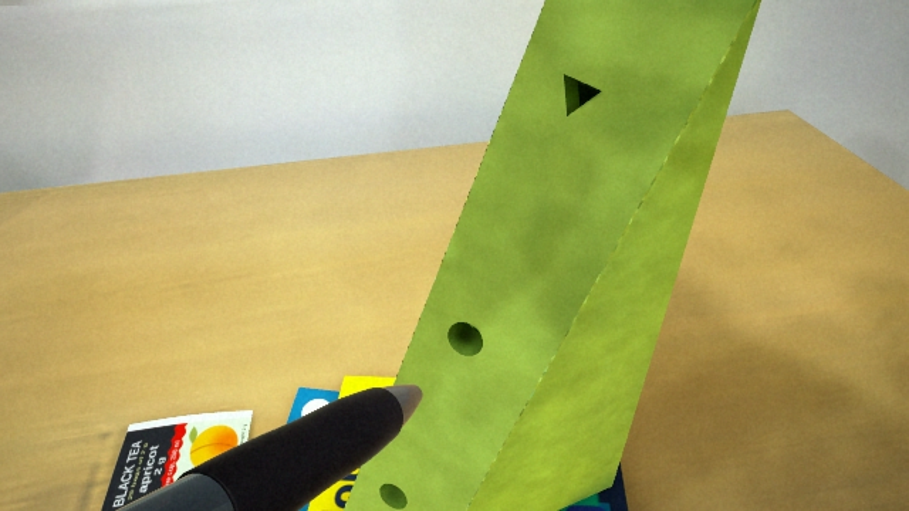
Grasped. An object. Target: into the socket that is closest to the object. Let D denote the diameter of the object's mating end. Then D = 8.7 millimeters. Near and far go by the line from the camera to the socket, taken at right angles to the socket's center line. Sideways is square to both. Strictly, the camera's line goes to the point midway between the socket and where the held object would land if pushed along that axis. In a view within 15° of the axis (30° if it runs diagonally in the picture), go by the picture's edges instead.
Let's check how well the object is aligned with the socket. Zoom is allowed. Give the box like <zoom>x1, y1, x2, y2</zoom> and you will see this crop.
<zoom>210, 181, 540, 511</zoom>
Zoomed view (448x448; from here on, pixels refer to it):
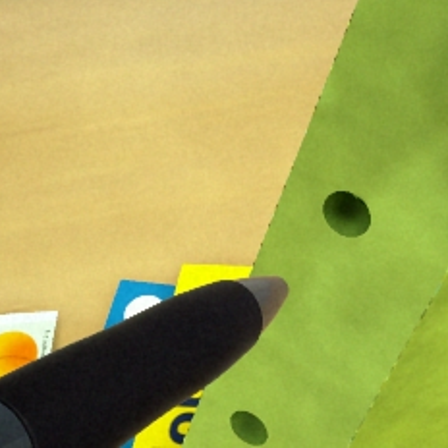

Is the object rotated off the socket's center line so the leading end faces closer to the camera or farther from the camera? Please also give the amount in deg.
Farther, 15.2°

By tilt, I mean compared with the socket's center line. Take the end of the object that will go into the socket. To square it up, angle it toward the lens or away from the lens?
Toward the lens

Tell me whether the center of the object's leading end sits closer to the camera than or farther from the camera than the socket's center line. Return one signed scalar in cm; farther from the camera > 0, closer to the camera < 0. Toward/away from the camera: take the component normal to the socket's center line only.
-0.59

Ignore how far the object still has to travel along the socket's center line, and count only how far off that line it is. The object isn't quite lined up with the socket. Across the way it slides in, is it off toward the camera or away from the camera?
toward

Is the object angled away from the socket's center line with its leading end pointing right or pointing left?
Right

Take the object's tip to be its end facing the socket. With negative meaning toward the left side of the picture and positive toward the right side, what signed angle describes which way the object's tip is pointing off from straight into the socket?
+10.3°
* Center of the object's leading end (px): [277, 288]
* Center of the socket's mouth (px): [346, 214]
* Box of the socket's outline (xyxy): [323, 191, 370, 237]
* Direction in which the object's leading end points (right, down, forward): [0.38, -0.03, 0.92]
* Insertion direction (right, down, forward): [0.40, -0.34, 0.85]
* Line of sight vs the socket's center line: 36.9°
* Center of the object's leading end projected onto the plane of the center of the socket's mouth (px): [358, 190]
